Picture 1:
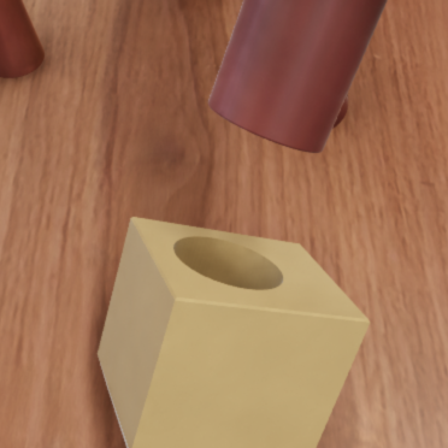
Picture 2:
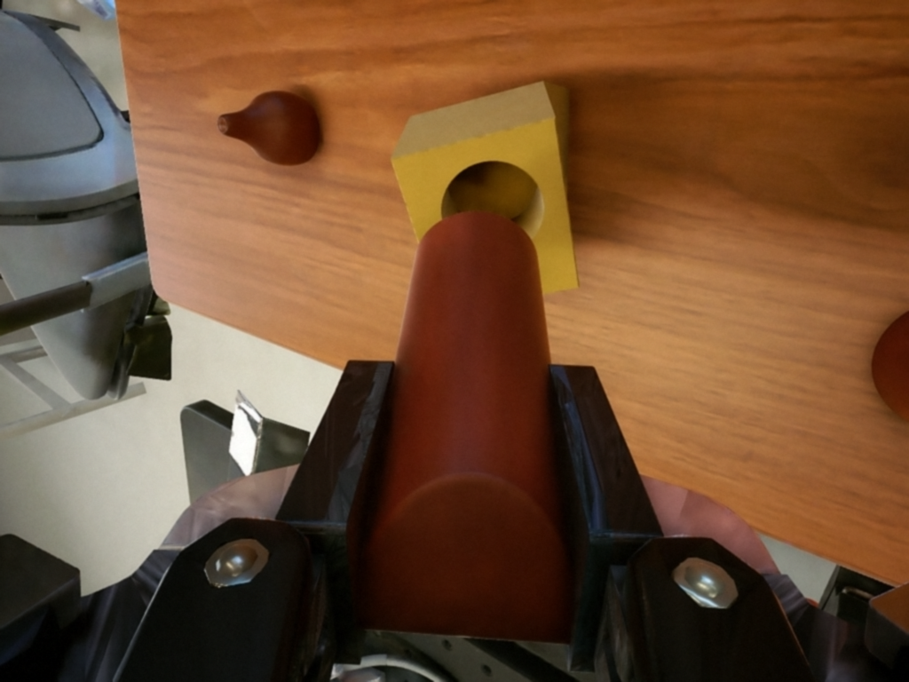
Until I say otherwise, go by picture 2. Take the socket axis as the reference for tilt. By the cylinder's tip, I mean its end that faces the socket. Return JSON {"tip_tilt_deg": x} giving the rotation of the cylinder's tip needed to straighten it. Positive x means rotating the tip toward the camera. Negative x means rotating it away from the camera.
{"tip_tilt_deg": -4}

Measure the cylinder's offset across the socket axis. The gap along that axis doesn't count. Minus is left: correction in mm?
4 mm

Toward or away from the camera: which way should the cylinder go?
Away from the camera

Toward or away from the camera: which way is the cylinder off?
Toward the camera
